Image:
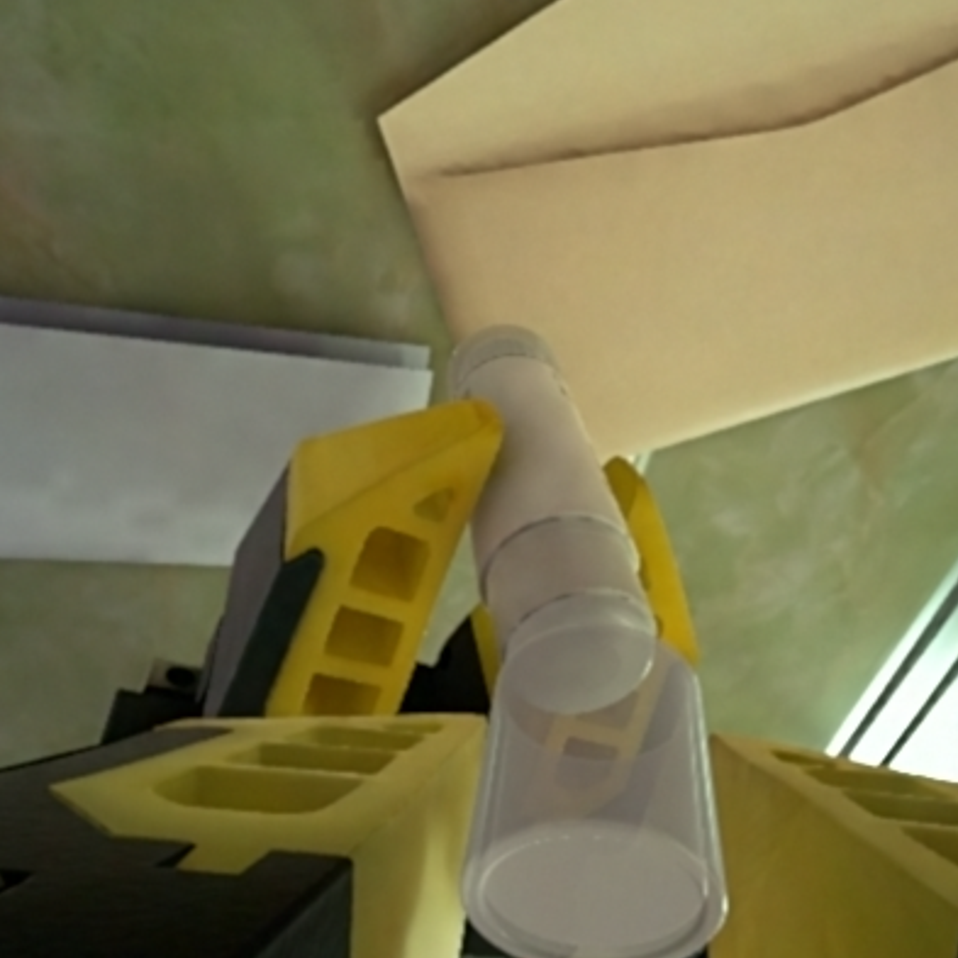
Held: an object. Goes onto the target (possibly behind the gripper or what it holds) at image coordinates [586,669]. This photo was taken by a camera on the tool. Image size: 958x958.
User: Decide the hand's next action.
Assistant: Tilt the object's back end 15 deg to the right and 6 deg further from the camera, pivoting on its leading end. Shift the object 3.6 mm further from the camera. Then guide it straight on.
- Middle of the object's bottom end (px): [597, 697]
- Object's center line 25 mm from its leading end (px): [591, 894]
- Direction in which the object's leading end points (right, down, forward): [0.06, -0.52, 0.85]
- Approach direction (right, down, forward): [-0.21, -0.54, 0.82]
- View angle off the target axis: 50 deg
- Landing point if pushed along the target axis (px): [583, 650]
